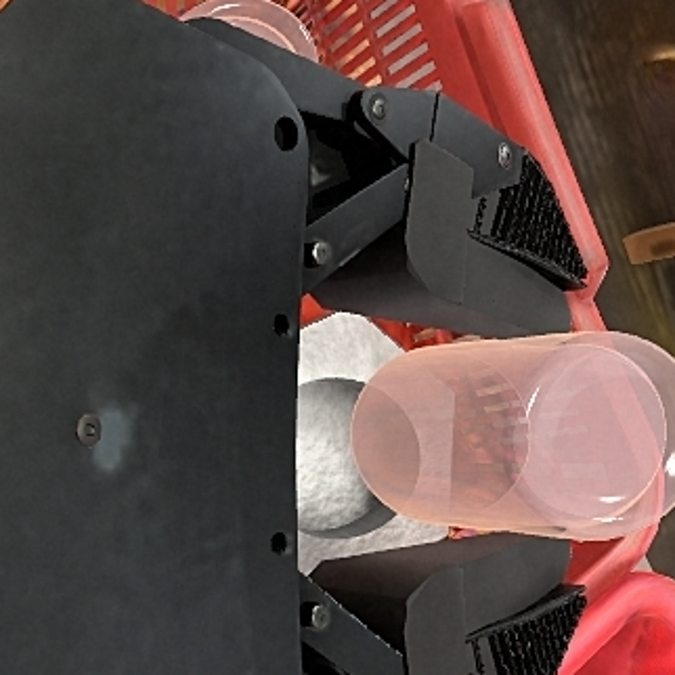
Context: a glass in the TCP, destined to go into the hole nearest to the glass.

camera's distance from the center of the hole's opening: 29.0 cm
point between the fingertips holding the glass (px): x=563, y=435
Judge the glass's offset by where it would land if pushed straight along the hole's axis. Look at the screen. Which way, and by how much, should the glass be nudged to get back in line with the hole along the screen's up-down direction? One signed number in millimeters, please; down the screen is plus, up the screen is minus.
+11.9 mm
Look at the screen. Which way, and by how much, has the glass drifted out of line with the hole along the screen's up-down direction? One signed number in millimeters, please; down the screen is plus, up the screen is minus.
-11.9 mm
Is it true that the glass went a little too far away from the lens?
Yes
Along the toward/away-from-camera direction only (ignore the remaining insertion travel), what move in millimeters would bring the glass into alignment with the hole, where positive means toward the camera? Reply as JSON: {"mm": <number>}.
{"mm": 18.7}
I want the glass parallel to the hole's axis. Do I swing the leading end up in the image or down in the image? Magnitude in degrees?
0 degrees
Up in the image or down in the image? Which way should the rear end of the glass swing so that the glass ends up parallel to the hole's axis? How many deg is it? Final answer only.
0 degrees
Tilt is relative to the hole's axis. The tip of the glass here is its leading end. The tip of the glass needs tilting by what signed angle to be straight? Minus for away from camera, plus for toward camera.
+2°
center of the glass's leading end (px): x=446, y=434
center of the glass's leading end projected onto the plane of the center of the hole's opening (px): x=387, y=431
